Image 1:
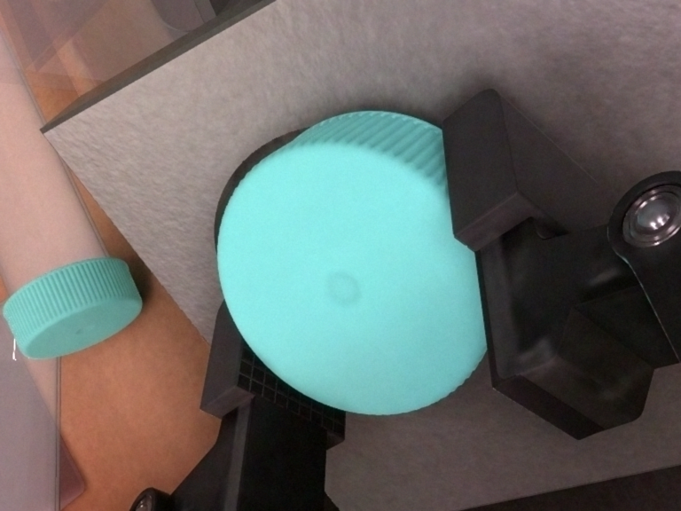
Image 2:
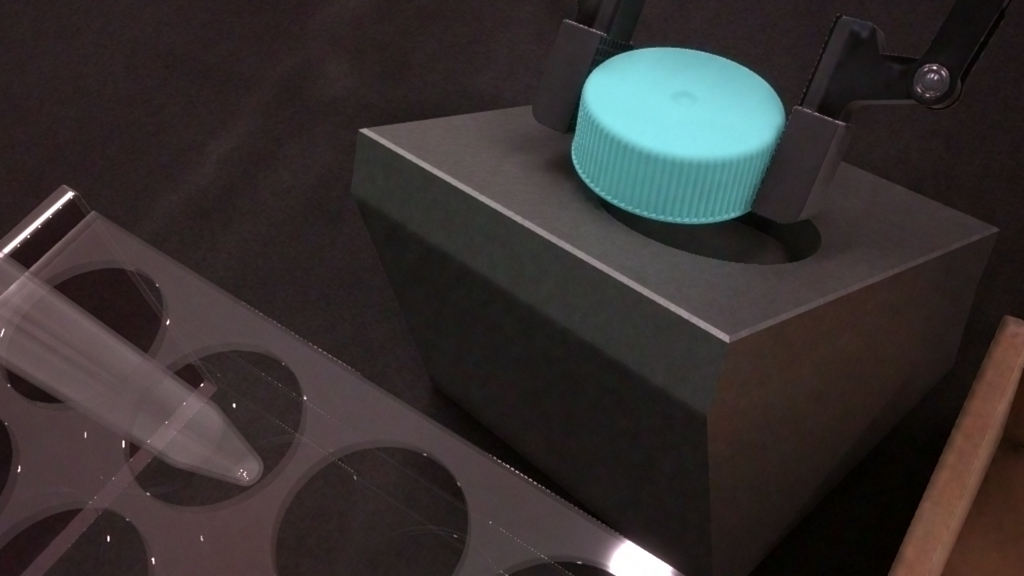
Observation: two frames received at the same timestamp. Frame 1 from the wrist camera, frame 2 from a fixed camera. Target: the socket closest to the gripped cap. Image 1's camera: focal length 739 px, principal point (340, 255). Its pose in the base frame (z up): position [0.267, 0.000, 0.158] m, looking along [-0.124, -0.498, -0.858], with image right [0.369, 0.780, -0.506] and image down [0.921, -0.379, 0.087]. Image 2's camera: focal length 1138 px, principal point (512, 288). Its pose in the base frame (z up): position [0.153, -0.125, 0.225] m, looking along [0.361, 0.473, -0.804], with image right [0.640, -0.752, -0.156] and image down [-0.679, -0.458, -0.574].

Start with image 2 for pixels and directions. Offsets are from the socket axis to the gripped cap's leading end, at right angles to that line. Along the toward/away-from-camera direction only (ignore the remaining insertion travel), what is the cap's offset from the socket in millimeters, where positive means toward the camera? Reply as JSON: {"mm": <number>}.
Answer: {"mm": -1.4}

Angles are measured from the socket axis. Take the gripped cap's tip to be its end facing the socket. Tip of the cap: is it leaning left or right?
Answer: Right.

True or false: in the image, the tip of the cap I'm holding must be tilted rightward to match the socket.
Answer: False

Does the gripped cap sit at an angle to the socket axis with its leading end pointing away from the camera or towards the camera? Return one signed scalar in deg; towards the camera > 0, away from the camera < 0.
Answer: -16.3

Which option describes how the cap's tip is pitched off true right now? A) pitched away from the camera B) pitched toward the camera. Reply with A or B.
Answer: A
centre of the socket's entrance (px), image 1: (351, 256)
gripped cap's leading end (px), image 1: (382, 248)
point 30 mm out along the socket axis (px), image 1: (306, 411)
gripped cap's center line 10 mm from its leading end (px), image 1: (351, 280)
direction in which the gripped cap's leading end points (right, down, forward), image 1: [0.40, -0.37, 0.84]
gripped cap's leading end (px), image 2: (672, 160)
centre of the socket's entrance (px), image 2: (707, 211)
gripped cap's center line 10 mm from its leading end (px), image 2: (682, 112)
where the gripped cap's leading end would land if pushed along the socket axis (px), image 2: (662, 197)
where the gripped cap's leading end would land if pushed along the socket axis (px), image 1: (388, 220)

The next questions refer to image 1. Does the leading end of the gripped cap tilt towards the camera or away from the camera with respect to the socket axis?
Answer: away

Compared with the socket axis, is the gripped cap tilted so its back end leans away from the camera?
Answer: no

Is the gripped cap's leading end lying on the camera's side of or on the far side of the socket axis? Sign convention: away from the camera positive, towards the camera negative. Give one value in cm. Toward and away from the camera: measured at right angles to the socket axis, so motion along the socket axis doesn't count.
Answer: -0.74

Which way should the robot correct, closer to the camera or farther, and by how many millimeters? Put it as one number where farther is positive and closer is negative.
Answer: +7.4 mm

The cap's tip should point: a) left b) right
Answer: a
